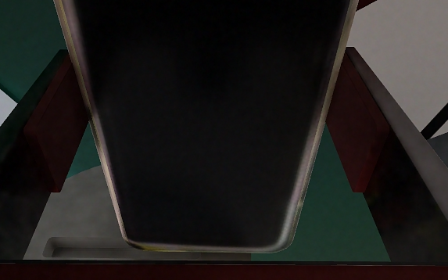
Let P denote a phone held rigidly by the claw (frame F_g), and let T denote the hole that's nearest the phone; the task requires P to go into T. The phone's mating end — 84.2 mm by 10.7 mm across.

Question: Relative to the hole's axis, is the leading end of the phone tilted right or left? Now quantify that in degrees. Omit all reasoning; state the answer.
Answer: Left, 1°

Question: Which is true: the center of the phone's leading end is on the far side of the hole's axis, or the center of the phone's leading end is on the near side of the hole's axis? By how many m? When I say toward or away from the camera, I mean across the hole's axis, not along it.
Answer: Near side, 0.0148 m

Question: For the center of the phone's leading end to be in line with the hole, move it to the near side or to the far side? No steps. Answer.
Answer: Far side

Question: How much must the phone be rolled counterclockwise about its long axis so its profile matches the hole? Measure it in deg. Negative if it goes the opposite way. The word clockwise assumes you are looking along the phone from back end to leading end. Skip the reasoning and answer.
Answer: 0

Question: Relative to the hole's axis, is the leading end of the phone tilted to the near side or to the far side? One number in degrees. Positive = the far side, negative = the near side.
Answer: 1

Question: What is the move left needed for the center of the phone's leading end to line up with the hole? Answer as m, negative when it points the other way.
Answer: 0.0446

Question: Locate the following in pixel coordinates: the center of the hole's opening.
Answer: (122, 247)

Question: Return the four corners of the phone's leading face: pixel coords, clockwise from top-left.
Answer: (140, 235), (275, 237), (277, 254), (137, 252)

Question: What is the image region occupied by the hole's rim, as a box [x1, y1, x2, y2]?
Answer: [40, 236, 201, 259]

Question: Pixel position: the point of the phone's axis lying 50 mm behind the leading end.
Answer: (206, 180)

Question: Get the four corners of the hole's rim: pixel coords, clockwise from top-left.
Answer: (48, 236), (201, 238), (200, 259), (40, 257)

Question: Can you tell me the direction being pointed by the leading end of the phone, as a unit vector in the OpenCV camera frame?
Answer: [0.02, 0.72, 0.70]

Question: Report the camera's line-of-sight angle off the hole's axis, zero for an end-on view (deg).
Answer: 35°

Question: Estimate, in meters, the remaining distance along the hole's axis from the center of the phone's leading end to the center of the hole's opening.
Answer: 0.0064 m

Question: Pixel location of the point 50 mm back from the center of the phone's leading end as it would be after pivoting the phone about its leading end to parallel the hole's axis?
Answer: (204, 180)

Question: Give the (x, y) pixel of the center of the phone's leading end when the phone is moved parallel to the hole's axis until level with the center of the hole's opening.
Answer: (207, 251)
